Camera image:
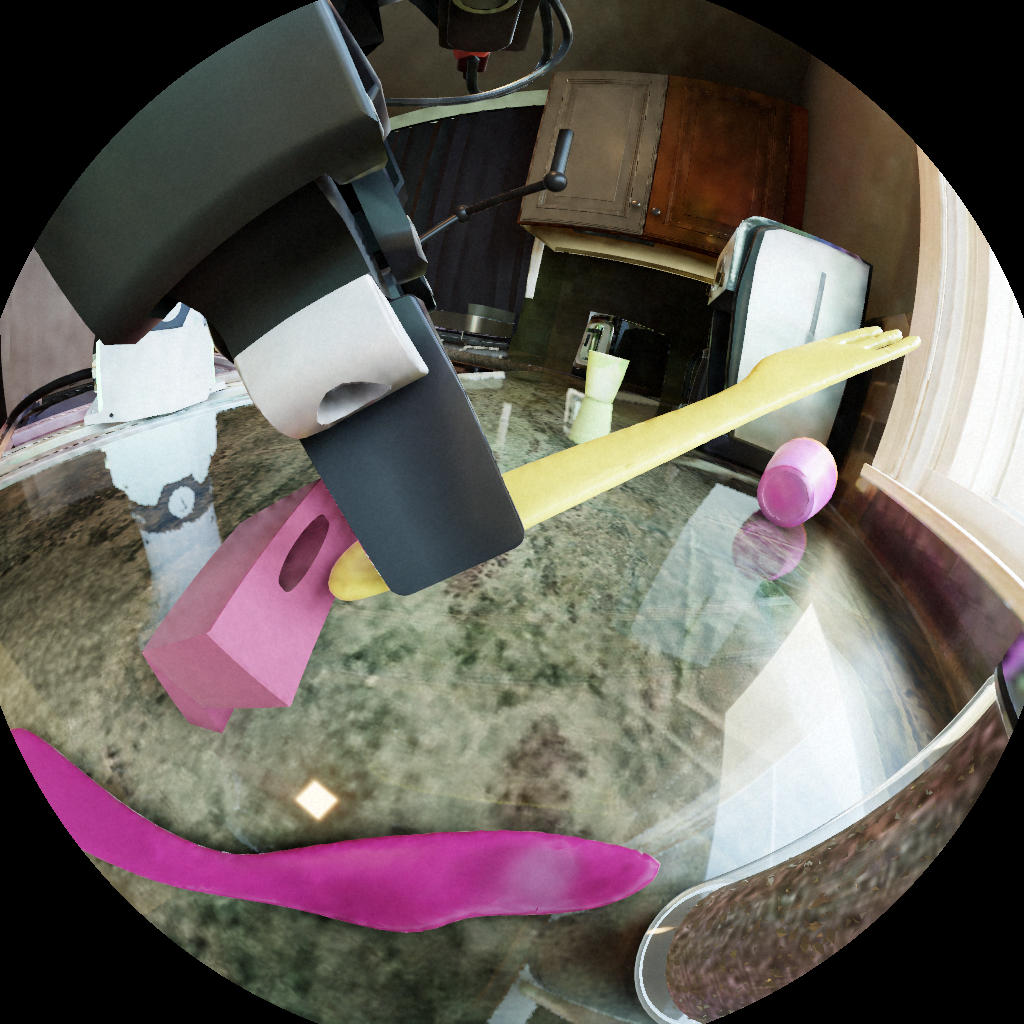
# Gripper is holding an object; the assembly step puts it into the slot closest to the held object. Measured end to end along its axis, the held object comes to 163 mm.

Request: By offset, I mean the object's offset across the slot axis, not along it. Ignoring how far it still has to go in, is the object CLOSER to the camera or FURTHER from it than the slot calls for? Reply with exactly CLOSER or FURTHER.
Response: FURTHER
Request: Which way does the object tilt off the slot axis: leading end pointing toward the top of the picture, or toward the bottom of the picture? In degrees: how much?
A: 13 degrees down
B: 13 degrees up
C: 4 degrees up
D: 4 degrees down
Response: D
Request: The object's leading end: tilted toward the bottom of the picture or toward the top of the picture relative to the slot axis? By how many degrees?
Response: down, 4 degrees
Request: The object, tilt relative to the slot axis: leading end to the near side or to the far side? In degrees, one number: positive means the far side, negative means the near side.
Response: -6
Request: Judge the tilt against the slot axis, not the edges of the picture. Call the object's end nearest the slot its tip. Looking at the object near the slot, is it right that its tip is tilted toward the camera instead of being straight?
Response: Yes
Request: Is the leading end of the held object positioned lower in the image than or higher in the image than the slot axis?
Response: lower
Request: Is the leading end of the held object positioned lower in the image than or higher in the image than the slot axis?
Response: lower
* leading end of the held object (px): [332, 577]
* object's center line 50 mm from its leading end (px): [558, 476]
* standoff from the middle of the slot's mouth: 3 mm
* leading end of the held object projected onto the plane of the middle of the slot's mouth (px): [323, 580]
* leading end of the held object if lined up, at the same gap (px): [314, 546]
